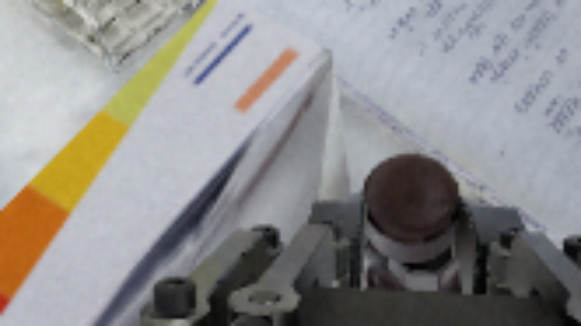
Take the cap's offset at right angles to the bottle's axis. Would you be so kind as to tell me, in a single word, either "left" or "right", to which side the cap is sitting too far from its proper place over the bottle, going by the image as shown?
left
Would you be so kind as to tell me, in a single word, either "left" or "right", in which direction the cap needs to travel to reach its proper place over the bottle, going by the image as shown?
right
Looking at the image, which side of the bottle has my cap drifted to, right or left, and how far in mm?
Left, 4.9 mm
